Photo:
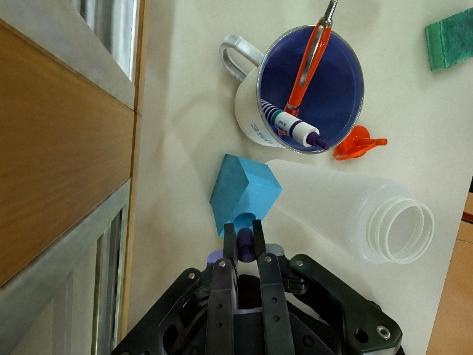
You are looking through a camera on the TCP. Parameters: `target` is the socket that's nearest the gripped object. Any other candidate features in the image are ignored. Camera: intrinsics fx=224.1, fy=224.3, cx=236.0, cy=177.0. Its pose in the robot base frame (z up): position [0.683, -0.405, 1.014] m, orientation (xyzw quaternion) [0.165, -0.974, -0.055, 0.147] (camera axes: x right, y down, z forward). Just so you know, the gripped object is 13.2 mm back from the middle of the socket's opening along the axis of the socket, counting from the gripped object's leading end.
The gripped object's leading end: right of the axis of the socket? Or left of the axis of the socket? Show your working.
Leading end at (245, 234), socket at (244, 221)
Gap along the axis ≈ 13.2 mm
Pushed straight in, it lands at (241, 223)
Its miss has a component of 3.6 px left
Scale that way ≈ 1.1 px/mm
Offset = 3.6 / 1.1 = 3.3 mm
Answer: left

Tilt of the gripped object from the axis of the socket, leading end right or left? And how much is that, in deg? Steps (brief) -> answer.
Leading end at (245, 234)
20 mm back along its center line: (247, 251)
If it were straight, that would be at (252, 254)
The difference has a component of 3.5 px left
At about 1.26 px/mm, that's 3.5 / 1.26 = 2.8 mm
Its back end leans asin(2.8 / 20) = 8° that way, so its leading end points right
Answer: right, 8°

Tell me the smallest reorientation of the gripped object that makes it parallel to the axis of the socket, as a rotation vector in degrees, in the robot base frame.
[-7, -15, 6]

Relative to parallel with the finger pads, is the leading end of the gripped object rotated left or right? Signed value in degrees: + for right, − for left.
-1

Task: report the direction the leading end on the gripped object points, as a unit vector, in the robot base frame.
[-0.13, -0.31, -0.94]

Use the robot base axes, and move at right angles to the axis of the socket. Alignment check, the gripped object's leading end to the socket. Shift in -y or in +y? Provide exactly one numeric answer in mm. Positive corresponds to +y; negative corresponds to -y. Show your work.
Move right ≈ 3.3 mm, along [-0.77, -0.62, 0.17]
Move away from the camera ≈ -1.8 mm, along [-0.62, 0.65, -0.43]
y: 3.3 × -0.62 + -1.8 × 0.65 = -3.2 mm
Answer: -3.2

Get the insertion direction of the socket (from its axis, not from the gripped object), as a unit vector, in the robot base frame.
[0.15, -0.43, -0.89]

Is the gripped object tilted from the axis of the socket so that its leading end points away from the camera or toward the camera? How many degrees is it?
away, 16°

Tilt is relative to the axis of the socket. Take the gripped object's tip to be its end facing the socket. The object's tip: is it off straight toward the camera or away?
Away, by 16°.
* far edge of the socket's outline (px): (247, 228)
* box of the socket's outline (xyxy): [233, 212, 256, 229]
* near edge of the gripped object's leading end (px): (243, 227)
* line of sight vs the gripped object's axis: 38°
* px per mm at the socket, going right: 1.1
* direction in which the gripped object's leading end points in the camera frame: [-0.02, -0.40, 0.92]
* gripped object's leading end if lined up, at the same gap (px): (248, 232)
